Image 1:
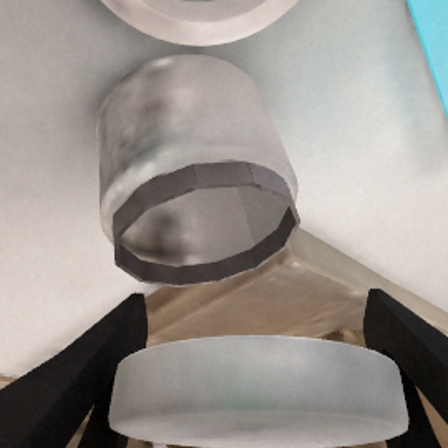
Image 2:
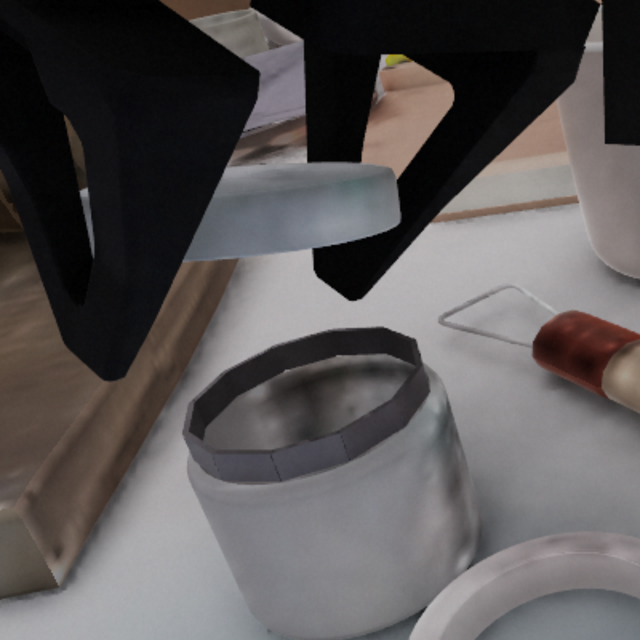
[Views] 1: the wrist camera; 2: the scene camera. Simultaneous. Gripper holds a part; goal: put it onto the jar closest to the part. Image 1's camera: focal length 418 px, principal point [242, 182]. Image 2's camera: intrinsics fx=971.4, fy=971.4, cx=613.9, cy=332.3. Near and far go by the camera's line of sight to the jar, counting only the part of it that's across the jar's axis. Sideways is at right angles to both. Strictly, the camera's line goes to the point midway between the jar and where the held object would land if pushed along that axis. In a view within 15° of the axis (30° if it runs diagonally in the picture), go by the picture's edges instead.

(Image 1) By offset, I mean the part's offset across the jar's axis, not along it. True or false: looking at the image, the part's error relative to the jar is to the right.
True
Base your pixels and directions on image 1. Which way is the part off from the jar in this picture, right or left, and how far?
Right, 3.7 mm
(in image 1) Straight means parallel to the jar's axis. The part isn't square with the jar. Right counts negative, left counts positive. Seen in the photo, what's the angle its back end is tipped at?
14°
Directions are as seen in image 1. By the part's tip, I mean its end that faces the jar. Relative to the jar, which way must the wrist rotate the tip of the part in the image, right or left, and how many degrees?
Left, 14 degrees
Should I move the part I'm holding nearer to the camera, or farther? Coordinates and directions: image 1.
I should move it farther.
